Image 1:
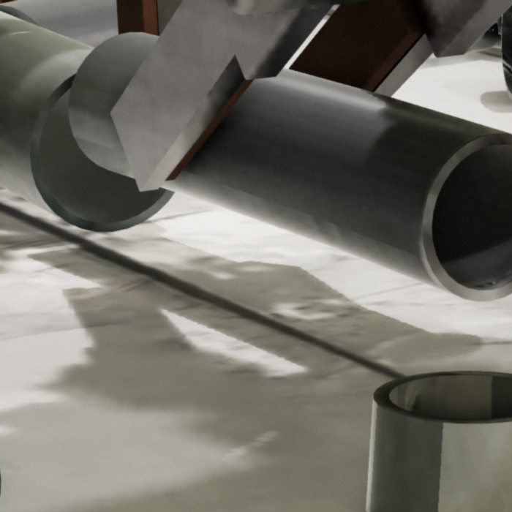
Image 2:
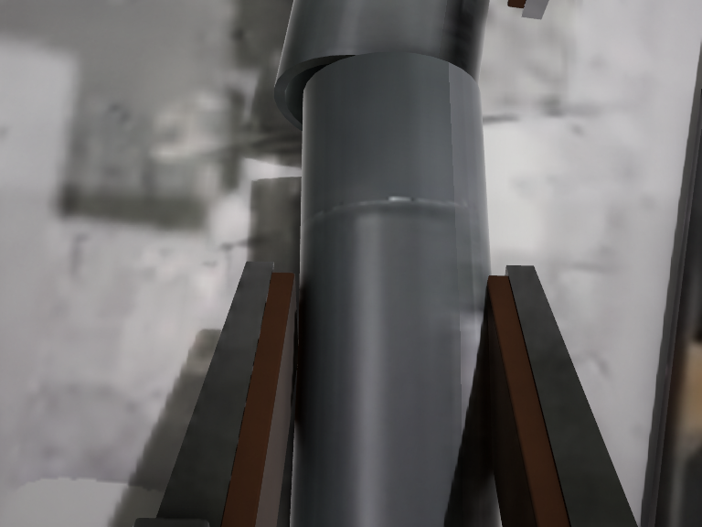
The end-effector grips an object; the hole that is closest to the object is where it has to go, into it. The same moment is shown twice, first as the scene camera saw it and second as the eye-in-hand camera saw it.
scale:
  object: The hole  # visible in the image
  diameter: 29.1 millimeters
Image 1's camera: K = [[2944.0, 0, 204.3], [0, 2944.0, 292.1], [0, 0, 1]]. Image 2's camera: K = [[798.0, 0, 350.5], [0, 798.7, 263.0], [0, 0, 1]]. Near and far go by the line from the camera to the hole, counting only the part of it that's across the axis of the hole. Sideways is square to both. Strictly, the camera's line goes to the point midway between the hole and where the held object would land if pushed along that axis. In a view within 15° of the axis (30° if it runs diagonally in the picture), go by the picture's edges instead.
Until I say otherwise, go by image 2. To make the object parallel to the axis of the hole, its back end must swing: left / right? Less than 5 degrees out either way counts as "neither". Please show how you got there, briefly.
Leading end at [391, 100]
50 mm back along its center line: [387, 436]
If it were straight, that would be at [335, 431]
The difference has a component of 51.0 px right
At about 7.52 px/mm, that's 51.0 / 7.52 = 6.8 mm
Its back end leans asin(6.8 / 50) = 8° that way, so its leading end points left
Final answer: Left

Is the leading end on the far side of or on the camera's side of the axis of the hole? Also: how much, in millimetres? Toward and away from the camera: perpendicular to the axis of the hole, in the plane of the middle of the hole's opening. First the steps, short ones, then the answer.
Image 2: leading end at [391, 100], hole at [372, 109]
Image 1: leading end at [130, 102], hole at [110, 147]
Let g be the gap along the axis, d the offset away from image 2's camera, and s the offset to the right in image 2
s ≈ 2.7 mm
In image 2 it looks -1.8 mm out along the axis: 0.88 g + 0.47 d - 0.01 s = -1.8
In image 1 it looks -9.3 mm across the axis (down is positive): 0.89 d - 0.46 s = -9.3
Solving: g = 2.8 mm, d = -9.1 mm
Final answer: 9.1 mm to the camera's side

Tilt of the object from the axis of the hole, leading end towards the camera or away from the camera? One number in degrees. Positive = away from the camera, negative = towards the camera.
+1
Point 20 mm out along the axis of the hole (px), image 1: [149, 167]
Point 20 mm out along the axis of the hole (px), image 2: [353, 223]
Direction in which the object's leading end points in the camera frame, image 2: [0.03, -0.95, 0.31]
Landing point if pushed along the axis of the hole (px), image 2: [394, 84]
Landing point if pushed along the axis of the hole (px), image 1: [125, 99]

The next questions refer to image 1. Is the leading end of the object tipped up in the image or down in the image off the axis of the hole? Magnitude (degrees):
4 degrees down

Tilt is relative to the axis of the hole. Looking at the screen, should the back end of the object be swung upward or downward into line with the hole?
downward
